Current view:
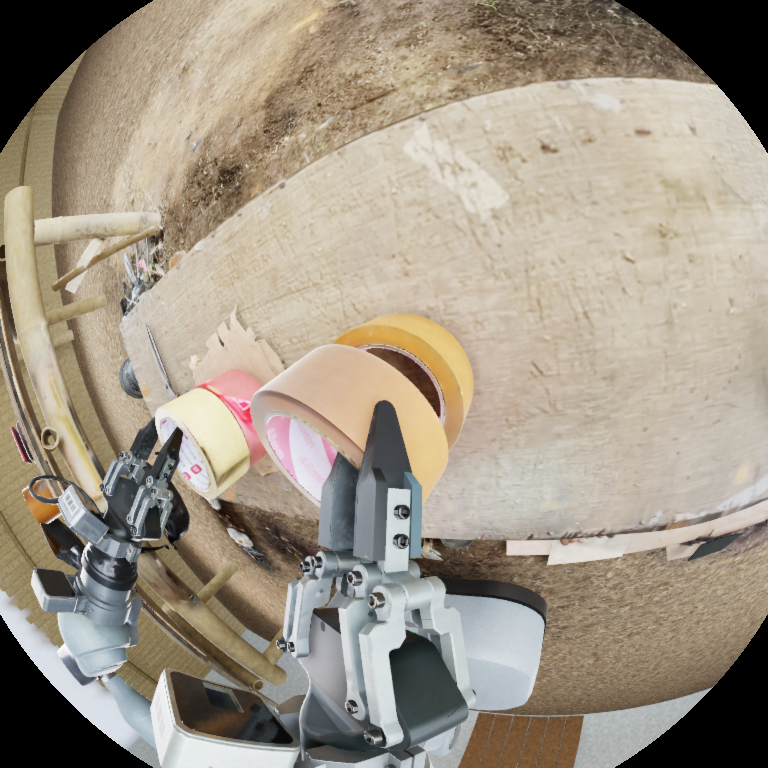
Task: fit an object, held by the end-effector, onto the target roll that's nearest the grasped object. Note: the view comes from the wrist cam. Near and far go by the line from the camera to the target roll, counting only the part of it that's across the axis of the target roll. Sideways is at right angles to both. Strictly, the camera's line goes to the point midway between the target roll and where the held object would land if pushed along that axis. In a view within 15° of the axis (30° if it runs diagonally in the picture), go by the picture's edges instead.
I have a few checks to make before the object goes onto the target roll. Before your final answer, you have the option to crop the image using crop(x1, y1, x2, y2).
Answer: crop(250, 240, 550, 540)
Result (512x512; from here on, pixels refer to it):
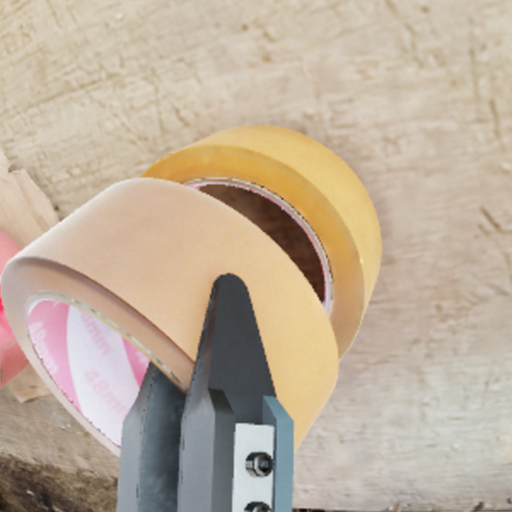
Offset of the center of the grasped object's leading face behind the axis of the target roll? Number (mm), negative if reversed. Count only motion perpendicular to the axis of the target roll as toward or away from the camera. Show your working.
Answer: Leading end at [198, 313], target roll at [227, 281]
Gap along the axis ≈ 24.2 mm
Pushed straight on, it lands at [227, 283]
Its miss has a component of 1.5 px away from the viewer
Scale that way ≈ 2.15 px/mm
Offset = 1.5 / 2.15 = 0.7 mm
Final answer: 0.7
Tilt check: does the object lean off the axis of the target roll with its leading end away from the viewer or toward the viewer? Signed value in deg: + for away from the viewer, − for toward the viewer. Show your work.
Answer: If it were straight, the object would be seen about 40° from end-on
It's seen about 58° from end-on
Its back end leans 58 - 40 = 18° away from the viewer, so its leading end points toward the viewer
Final answer: -18
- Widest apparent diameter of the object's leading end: 305 px
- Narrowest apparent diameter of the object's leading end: 171 px
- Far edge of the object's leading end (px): [154, 360]
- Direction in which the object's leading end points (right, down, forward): [0.54, -0.54, 0.64]
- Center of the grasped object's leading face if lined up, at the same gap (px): [199, 311]
